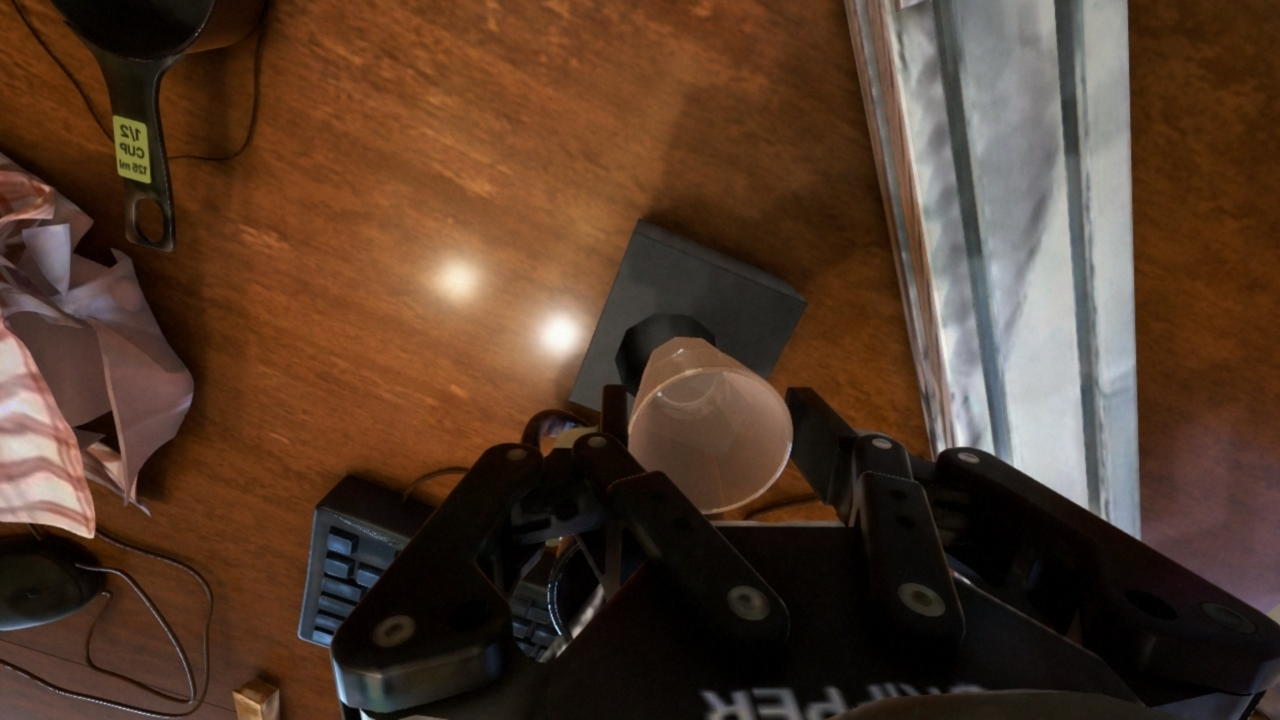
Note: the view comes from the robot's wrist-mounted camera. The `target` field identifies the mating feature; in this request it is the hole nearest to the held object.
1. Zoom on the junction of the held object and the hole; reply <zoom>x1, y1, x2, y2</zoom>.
<zoom>580, 250, 860, 530</zoom>
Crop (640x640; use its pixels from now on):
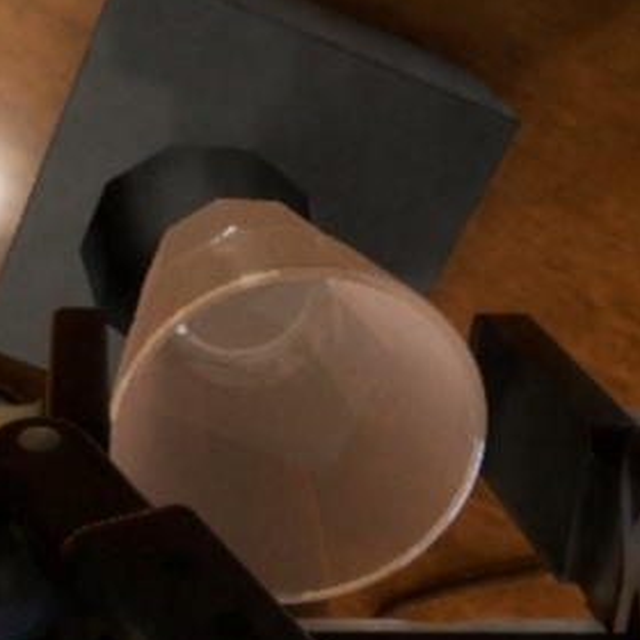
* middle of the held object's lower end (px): (238, 284)
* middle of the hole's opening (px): (202, 259)
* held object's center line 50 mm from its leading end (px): (285, 412)
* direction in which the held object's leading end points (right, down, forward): [-0.05, -0.35, 0.94]
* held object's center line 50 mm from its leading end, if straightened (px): (252, 417)
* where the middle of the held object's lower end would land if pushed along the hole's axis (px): (236, 267)
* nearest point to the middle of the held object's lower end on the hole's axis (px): (202, 276)
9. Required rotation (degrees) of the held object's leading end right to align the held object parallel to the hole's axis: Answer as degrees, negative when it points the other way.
6
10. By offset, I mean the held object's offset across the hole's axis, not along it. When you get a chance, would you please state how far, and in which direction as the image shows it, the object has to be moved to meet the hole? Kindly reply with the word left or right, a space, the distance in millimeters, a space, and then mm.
left 6.6 mm
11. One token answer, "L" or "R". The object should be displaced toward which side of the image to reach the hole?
L
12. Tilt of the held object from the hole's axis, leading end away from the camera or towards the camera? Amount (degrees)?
away, 1°
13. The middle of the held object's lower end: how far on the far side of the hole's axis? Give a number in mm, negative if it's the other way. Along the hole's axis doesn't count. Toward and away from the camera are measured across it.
2.2
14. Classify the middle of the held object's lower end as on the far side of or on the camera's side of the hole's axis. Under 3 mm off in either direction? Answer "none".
none
